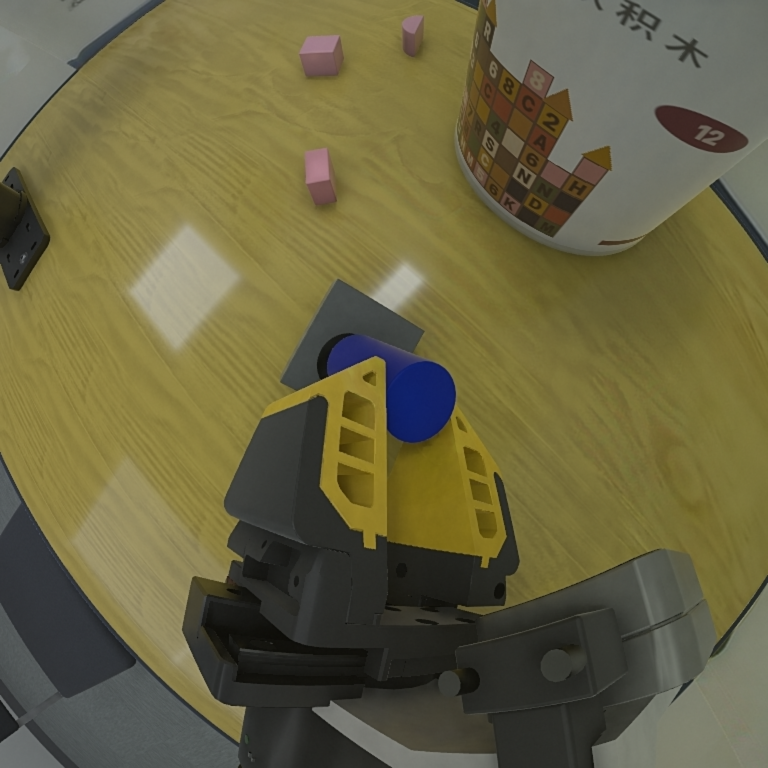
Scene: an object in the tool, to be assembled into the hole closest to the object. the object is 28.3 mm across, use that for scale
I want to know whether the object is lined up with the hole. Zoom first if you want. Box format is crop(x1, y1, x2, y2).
crop(300, 270, 460, 430)
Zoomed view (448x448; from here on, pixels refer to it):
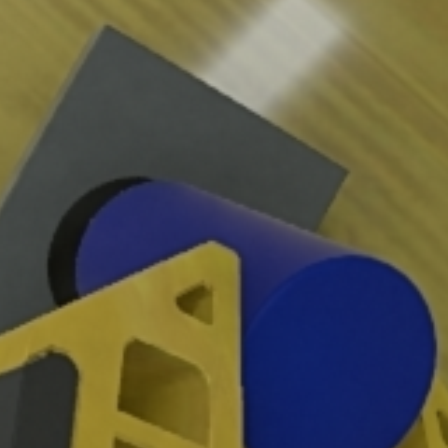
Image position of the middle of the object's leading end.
(156, 265)
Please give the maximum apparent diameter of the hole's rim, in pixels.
179
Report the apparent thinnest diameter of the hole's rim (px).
174
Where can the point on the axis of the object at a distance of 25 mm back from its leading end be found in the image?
(222, 304)
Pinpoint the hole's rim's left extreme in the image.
(47, 269)
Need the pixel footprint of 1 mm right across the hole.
5.6
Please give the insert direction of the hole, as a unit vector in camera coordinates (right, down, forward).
[-0.25, -0.16, 0.95]
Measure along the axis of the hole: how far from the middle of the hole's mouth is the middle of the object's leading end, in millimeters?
Hard to tell when looking along the axis: about 3 to 23 mm. A side view would settle it.
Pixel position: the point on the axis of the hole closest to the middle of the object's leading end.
(150, 275)
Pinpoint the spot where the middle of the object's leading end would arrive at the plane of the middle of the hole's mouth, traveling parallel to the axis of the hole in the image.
(142, 257)
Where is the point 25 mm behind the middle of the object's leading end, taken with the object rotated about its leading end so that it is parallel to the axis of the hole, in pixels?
(188, 285)
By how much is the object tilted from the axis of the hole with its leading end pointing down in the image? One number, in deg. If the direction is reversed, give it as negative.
-7
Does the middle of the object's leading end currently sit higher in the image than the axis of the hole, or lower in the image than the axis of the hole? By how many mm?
1.6 mm higher
